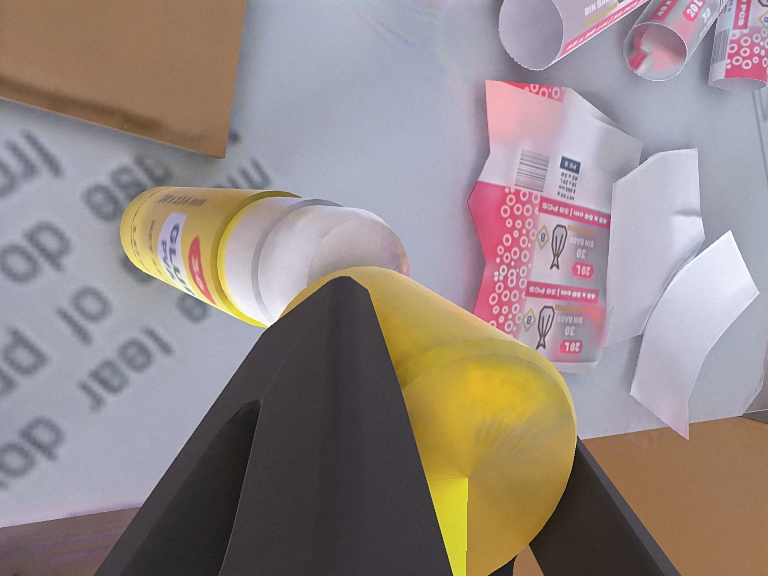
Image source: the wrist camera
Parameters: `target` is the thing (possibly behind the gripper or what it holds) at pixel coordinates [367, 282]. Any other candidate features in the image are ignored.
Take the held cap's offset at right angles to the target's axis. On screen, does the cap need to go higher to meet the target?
Yes
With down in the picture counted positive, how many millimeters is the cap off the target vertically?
10.4 mm
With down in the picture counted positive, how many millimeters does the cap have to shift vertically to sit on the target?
-10.4 mm
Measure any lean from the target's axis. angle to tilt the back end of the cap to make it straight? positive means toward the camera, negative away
-11.2°
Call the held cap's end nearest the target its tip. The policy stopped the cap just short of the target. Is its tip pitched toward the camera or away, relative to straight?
Its tip is pitched away from the camera.
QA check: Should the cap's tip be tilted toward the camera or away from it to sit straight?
The tip should be tilted 11.2° toward the camera.
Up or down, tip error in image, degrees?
Up 10.3°
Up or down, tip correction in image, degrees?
Down 10.3°
